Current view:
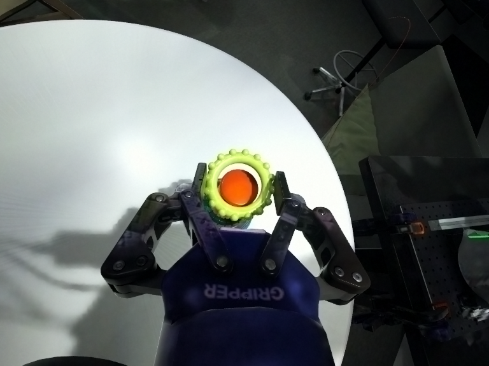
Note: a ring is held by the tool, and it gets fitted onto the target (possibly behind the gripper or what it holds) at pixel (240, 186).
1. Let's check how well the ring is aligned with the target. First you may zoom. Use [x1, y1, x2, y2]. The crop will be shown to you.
[190, 130, 290, 230]
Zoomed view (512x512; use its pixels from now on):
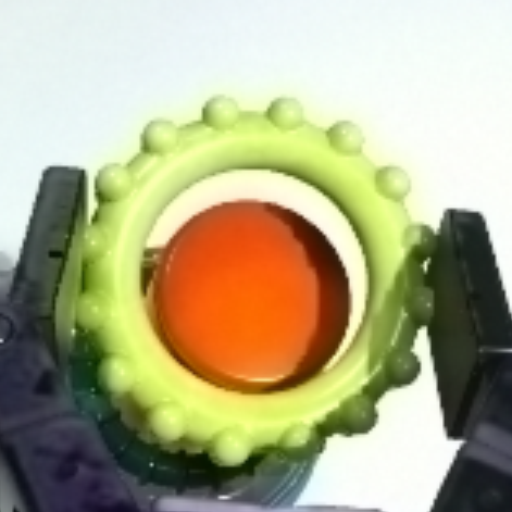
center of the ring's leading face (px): (251, 285)
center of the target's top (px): (258, 289)
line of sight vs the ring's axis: 10 deg
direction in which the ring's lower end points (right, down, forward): [-0.13, 0.15, 0.98]
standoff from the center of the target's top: 7.7 mm
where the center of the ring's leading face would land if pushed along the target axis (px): (243, 297)
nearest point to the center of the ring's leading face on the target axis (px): (267, 278)

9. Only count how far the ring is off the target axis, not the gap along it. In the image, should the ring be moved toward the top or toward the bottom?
Top

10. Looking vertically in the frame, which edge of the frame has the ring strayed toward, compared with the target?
The bottom edge

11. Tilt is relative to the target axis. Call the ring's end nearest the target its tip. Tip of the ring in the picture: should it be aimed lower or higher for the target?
lower

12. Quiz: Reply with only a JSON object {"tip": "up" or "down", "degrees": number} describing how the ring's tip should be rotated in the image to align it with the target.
{"tip": "down", "degrees": 9}

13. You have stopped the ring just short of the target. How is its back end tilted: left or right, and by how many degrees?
Left, 6°

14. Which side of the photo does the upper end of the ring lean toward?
The left.
